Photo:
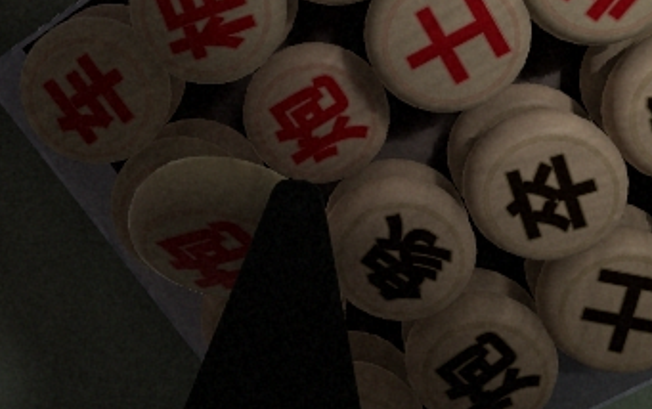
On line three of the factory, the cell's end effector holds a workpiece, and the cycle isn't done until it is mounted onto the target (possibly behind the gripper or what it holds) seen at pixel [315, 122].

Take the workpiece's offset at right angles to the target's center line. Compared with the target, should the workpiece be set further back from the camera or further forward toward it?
Further forward
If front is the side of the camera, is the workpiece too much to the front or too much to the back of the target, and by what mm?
Too much to the back, 1 mm.
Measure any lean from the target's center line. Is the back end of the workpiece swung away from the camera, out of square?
Yes
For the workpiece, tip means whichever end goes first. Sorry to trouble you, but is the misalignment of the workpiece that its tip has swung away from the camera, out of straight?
No
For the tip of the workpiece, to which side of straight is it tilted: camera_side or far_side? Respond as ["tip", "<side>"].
["tip", "camera_side"]
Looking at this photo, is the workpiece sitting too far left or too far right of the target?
It's sitting too far left.
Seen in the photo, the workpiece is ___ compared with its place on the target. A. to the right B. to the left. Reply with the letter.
B
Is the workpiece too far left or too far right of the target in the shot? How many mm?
Left, 12 mm
